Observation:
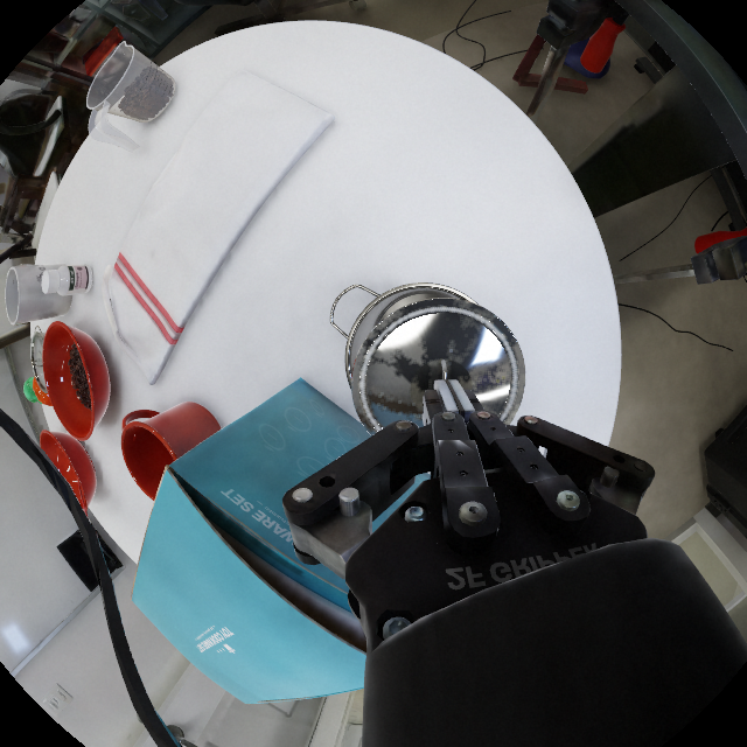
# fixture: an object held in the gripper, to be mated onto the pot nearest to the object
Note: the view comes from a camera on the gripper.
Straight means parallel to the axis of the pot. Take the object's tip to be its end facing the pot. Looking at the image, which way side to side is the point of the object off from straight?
Left
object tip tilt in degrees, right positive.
-6
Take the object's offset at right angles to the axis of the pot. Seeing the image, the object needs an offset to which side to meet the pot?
The left
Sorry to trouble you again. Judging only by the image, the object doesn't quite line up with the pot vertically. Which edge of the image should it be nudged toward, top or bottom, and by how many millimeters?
Top, 9.3 mm
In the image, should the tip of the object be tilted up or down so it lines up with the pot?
down
